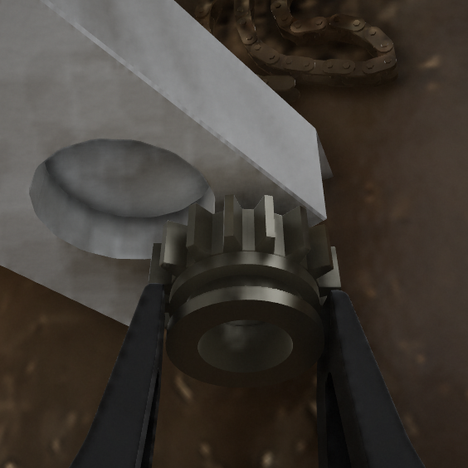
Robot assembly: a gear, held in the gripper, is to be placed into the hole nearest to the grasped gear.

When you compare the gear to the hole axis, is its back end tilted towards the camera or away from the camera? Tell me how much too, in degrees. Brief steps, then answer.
If it were straight, the gear would be seen about 54° from end-on
It's seen about 50° from end-on
Its back end leans 54 - 50 = 4° towards the camera, so its leading end points away from the camera
So: 4° towards
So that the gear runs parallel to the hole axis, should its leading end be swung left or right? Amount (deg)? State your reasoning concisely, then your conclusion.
Leading end at (244, 258)
20 mm back along its center line: (245, 338)
If it were straight, that would be at (245, 342)
The difference has a component of 0.8 px left
At about 5.18 px/mm, that's 0.8 / 5.18 = 0.2 mm
Its back end leans asin(0.2 / 20) = 1° that way, so its leading end points right
So: 1° left
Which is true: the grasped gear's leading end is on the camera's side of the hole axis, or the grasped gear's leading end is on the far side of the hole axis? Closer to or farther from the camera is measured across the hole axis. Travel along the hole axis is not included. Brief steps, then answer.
Leading end at (244, 258), hole at (124, 205)
Gap along the axis ≈ 11.2 mm
Pushed straight in, it lands at (243, 218)
Its miss has a component of 5.6 px away from the camera
Scale that way ≈ 2.93 px/mm
Offset = 5.6 / 2.93 = 1.9 mm
So: Far side
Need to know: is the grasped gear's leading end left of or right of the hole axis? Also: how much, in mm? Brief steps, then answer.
Leading end at (244, 258), hole at (124, 205)
Gap along the axis ≈ 11.2 mm
Pushed straight in, it lands at (243, 218)
Its miss has a component of 119.9 px right
Scale that way ≈ 4.56 px/mm
Offset = 119.9 / 4.56 = 26.3 mm
So: 26.3 mm right
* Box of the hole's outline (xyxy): [30, 138, 215, 259]
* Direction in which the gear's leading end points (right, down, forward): [-0.04, -0.70, 0.71]
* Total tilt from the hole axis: 4°
